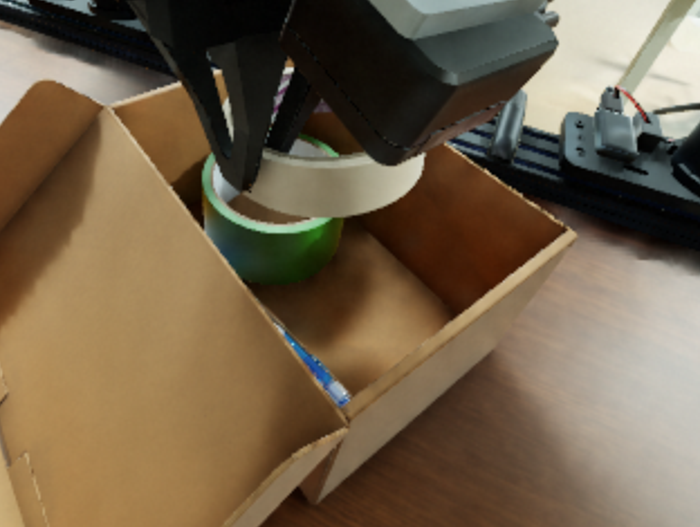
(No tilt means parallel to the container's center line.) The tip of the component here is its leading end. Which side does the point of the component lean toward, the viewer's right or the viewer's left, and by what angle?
The viewer's right, 8°
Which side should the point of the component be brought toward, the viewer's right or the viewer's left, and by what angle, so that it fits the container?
The viewer's left, 8°
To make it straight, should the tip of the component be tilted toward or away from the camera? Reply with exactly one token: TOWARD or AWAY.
AWAY
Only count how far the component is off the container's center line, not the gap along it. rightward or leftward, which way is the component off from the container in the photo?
rightward
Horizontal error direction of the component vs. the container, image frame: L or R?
R
